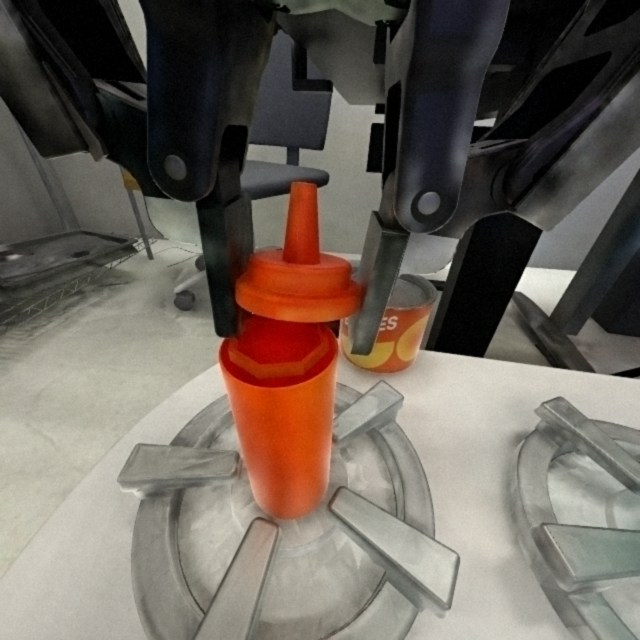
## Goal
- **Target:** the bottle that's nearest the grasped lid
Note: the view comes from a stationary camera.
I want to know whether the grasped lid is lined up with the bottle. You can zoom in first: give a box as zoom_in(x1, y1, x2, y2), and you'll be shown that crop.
zoom_in(140, 170, 420, 450)
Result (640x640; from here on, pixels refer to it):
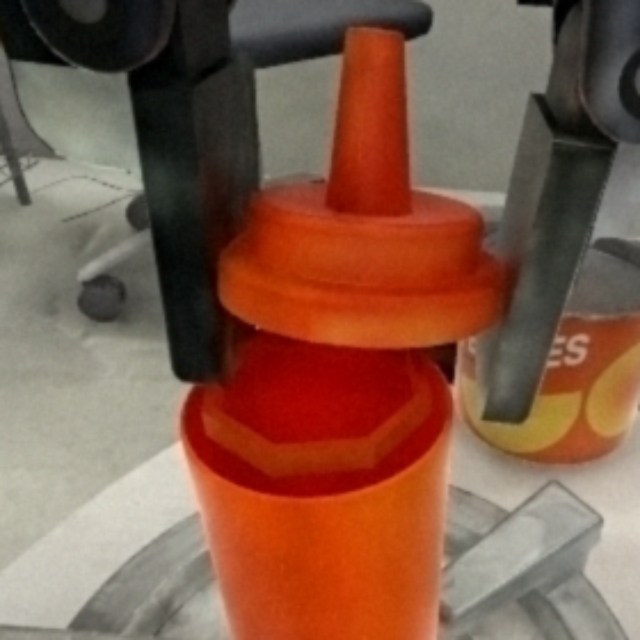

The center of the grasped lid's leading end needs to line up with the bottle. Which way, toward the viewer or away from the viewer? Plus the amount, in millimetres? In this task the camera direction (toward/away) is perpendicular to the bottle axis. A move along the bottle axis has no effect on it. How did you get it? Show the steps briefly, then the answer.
Bottom at [362, 297], bottle at [317, 374]
Gap along the axis ≈ 8.7 mm
Pushed straight on, it lands at [363, 352]
Its miss has a component of 19.7 px away from the viewer
Scale that way ≈ 4.5 px/mm
Offset = 19.7 / 4.5 = 4.4 mm
Answer: 4.4 mm toward

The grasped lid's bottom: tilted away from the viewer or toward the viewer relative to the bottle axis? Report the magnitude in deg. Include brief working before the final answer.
If it were straight, the grasped lid would be seen about 60° from end-on
It's seen about 72° from end-on
Its top leans 72 - 60 = 12° away from the viewer, so its bottom points toward the viewer
Answer: 12° toward

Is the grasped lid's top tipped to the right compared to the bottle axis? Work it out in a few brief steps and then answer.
Bottom at [362, 297]
30 mm back along its center line: [384, 37]
If it were straight, that would be at [360, 38]
The difference has a component of 28.5 px to the right
At about 9.52 px/mm, that's 28.5 / 9.52 = 3.0 mm
Its top leans asin(3.0 / 30) = 6° that way, so its bottom points to the left
Answer: yes
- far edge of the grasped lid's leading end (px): [354, 261]
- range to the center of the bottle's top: 8.2 cm
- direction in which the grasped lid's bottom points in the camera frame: [-0.11, 0.92, 0.36]
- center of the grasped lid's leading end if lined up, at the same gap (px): [314, 316]
